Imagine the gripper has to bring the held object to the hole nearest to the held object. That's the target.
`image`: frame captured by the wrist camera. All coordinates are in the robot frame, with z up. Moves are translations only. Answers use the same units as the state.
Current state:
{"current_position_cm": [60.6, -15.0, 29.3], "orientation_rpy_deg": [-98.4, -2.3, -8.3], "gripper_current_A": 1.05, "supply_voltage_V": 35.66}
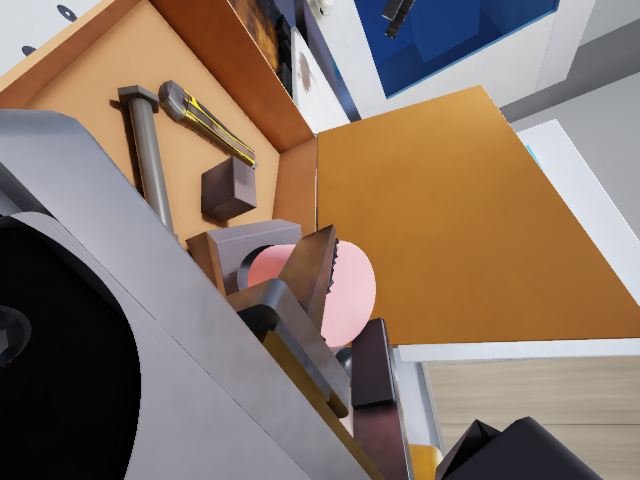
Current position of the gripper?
[60.6, -15.0, 29.3]
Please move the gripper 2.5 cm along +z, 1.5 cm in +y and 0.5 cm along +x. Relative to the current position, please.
[0.5, 1.5, 2.5]
